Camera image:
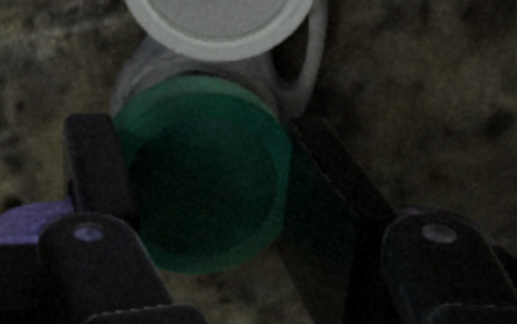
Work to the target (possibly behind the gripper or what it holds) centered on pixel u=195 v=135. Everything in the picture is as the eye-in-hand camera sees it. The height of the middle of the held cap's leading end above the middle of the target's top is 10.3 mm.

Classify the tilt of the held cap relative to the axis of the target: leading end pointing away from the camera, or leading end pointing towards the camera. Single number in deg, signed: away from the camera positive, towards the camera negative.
11
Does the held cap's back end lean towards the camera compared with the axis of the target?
Yes
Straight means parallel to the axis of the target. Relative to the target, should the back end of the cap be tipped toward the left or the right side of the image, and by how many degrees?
Toward the left side, 15 degrees
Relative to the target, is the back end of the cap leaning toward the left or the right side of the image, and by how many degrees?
Toward the right side, 15 degrees
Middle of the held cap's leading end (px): (190, 164)
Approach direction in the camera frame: [0.28, -0.45, 0.85]
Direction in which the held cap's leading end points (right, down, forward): [-0.01, -0.33, 0.94]
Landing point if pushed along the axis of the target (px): (198, 133)
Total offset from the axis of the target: 0.6 mm
